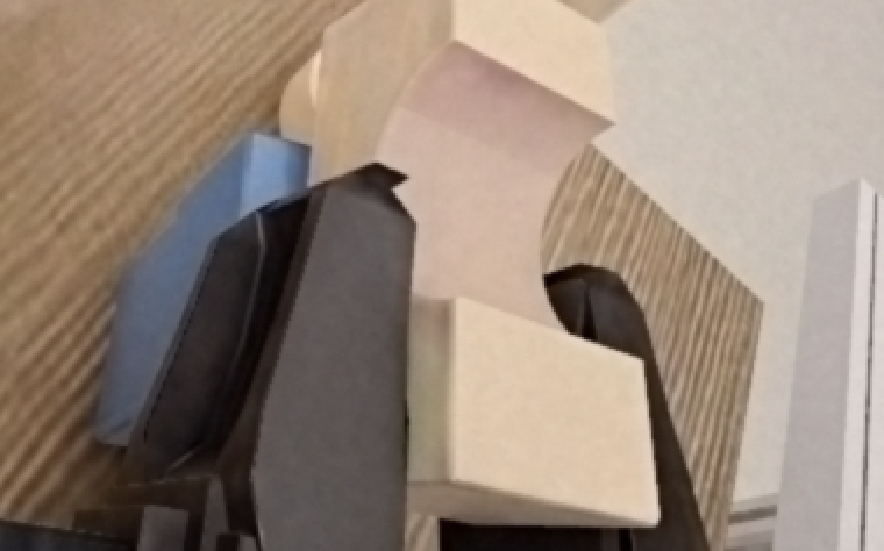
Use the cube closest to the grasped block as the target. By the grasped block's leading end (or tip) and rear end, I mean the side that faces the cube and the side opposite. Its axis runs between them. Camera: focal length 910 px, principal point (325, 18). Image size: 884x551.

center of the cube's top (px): (334, 243)
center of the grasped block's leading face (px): (389, 255)
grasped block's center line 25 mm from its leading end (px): (527, 205)
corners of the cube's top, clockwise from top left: (245, 122), (418, 175), (429, 372), (228, 330)
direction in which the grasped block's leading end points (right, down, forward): [-0.60, 0.41, 0.69]
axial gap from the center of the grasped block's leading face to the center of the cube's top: 6.0 mm
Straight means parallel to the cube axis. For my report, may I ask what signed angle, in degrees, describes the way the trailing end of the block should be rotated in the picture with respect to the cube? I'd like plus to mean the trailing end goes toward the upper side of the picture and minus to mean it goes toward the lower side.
+9°
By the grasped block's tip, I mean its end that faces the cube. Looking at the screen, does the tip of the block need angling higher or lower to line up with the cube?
Lower
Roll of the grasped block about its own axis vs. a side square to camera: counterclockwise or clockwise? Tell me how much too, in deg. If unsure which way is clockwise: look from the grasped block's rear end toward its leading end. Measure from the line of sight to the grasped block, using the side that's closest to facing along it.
clockwise, 30°
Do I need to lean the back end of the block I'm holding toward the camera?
Yes.
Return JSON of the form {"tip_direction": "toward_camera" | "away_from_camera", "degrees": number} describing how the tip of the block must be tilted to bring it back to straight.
{"tip_direction": "away_from_camera", "degrees": 2}
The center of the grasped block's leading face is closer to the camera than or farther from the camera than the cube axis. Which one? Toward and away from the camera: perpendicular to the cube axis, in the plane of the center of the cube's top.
farther
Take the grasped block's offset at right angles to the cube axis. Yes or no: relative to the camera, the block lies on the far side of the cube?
Yes
